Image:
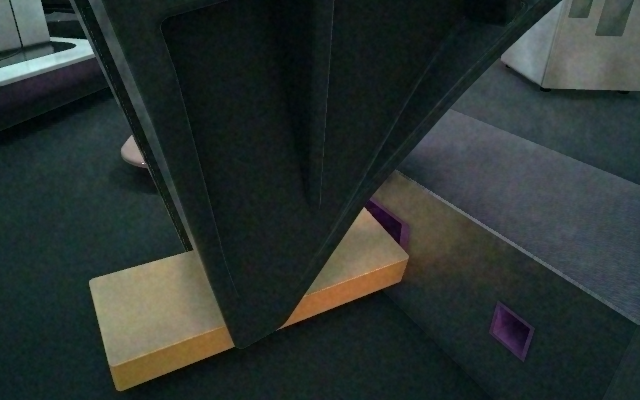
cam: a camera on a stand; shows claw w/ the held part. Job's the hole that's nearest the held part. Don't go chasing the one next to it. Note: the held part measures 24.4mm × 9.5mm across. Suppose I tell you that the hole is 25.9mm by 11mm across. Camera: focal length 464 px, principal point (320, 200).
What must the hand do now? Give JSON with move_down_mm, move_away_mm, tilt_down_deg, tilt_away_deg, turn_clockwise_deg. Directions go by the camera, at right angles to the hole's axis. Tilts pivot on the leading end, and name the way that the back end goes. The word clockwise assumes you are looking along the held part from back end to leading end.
{"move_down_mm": -6.5, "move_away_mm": 2.2, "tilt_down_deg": -1, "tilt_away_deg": 1, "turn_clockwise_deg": -11}
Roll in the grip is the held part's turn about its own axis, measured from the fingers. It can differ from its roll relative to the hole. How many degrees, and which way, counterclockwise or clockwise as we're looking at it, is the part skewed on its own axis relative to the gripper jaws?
11 degrees clockwise
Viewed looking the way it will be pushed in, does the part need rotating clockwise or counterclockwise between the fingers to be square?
counterclockwise
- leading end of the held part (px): (380, 240)
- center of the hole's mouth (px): (372, 219)
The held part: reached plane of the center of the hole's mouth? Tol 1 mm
yes
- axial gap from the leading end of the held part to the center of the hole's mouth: 1 mm
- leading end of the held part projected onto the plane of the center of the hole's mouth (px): (383, 239)
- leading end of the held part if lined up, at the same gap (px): (370, 220)
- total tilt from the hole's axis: 1°
